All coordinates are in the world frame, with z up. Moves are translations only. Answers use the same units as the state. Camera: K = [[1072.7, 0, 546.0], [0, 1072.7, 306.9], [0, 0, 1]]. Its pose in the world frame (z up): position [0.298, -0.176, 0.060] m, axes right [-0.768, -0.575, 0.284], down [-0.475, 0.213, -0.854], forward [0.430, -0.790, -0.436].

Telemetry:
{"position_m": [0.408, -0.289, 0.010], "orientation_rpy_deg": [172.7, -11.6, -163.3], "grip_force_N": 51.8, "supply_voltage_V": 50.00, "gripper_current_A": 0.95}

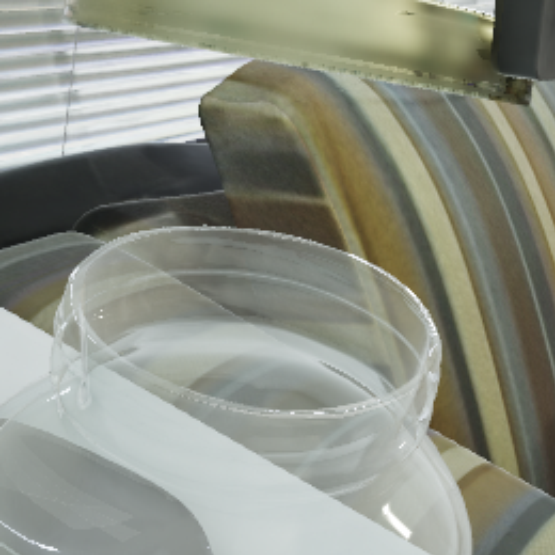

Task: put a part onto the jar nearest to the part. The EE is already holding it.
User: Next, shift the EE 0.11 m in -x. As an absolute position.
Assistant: [0.298, -0.289, 0.010]
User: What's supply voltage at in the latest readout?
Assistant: 50.00 V
